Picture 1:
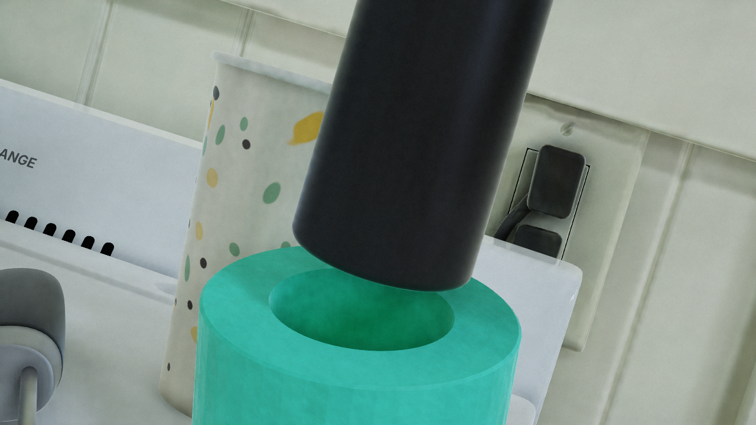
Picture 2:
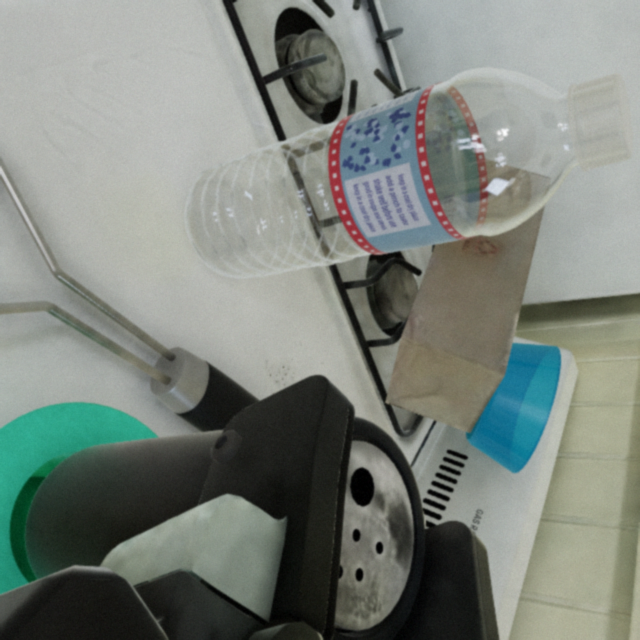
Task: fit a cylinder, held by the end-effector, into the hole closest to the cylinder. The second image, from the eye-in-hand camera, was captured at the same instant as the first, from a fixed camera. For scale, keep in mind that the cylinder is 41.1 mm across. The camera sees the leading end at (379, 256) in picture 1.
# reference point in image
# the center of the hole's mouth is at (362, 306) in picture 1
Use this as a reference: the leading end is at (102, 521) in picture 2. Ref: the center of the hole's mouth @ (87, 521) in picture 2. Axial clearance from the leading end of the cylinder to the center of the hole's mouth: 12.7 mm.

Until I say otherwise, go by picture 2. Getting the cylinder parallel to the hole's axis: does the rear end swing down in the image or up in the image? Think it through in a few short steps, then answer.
Leading end at (102, 521)
50 mm back along its center line: (210, 525)
If it were straight, that would be at (211, 481)
The difference has a component of 39.7 px down in the image
At about 4.74 px/mm, that's 39.7 / 4.74 = 8.4 mm
Its rear end leans asin(8.4 / 50) = 10° that way, so its leading end points up in the image
So: up

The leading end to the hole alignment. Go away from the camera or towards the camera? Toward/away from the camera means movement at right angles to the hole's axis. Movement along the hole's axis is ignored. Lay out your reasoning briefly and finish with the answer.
Picture 2: leading end at (102, 521), hole at (87, 521)
Picture 1: leading end at (379, 256), hole at (362, 306)
Let g be the gap along the axis, d the offset away from picture 2's camera, and s the offset downward in picture 2
s ≈ 1.2 mm
In picture 2 it looks 3.5 mm out along the axis: 0.45 g + 0.9 d - 0.01 s = 3.5
In picture 1 it looks 11.3 mm out along the axis: 0.9 g + 0.27 d + 0.33 s = 11.3
Solving: g = 12.9 mm, d = -2.5 mm
So: away

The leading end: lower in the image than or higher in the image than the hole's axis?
lower

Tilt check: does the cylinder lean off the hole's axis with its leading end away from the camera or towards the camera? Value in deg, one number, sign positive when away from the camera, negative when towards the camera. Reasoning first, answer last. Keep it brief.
Leading end at (102, 521)
50 mm back along its center line: (210, 525)
If it were straight, that would be at (211, 481)
The difference has a component of 11.7 px towards the camera
At about 3.82 px/mm, that's 11.7 / 3.82 = 3.1 mm
Its rear end leans asin(3.1 / 50) = 4° that way, so its leading end points away from the camera
So: 4
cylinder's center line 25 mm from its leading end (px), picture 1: (411, 150)
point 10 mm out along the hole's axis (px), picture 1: (366, 265)
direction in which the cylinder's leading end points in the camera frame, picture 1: [-0.27, 0.93, 0.26]
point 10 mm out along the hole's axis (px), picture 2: (104, 515)
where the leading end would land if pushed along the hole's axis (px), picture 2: (80, 528)
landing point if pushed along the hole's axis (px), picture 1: (373, 308)

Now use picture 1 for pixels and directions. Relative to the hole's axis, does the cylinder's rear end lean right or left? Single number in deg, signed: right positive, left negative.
9

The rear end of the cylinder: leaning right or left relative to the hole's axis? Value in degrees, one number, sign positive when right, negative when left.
9

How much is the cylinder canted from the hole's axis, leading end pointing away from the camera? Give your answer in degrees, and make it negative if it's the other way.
-5
